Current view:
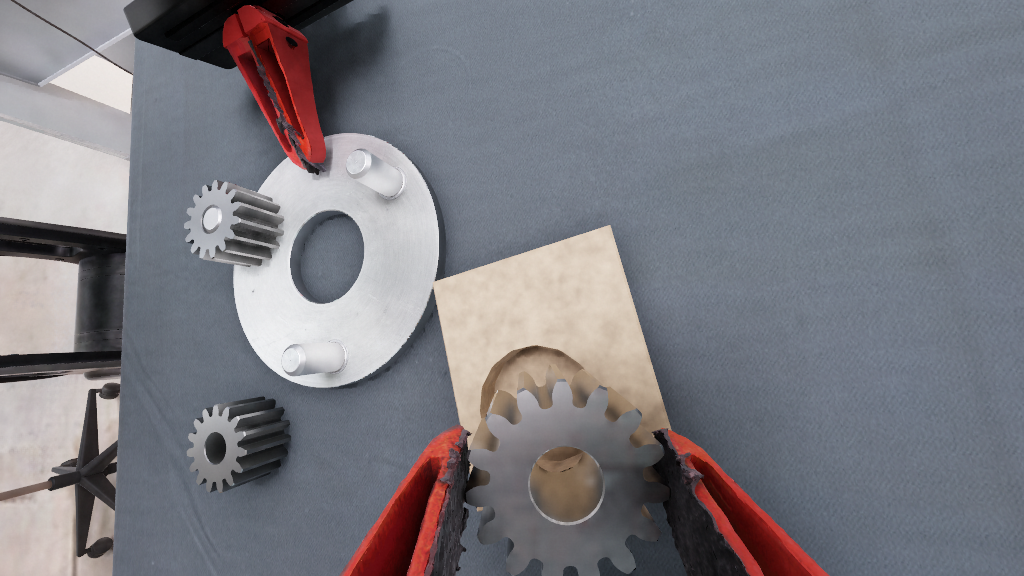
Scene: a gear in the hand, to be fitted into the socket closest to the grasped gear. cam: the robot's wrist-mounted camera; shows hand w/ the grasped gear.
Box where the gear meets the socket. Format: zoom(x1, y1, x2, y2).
zoom(380, 206, 750, 576)
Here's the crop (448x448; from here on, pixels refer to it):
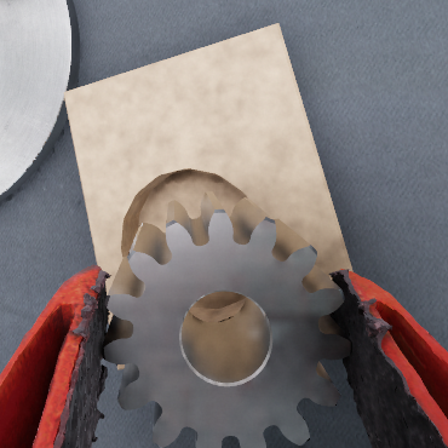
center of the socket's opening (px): (190, 245)
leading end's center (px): (213, 287)
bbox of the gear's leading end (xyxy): [120, 191, 309, 385]
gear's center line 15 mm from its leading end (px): (219, 313)
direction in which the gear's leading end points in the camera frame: [0.03, 0.08, 1.00]
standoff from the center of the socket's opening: 26.6 mm
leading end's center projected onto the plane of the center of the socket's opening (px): (233, 260)
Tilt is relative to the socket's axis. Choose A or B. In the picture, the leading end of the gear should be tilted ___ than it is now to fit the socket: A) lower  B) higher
A
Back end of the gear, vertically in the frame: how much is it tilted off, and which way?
2°, down
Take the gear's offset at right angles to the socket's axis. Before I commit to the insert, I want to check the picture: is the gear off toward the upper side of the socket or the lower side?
It's off toward the lower side in the picture.
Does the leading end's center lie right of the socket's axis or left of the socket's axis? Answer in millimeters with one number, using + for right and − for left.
12.3
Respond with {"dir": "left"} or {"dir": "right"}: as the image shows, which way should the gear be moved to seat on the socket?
{"dir": "left"}
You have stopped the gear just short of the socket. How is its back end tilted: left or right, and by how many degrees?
Right, 17°
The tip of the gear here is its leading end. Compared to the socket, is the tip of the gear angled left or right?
Left.
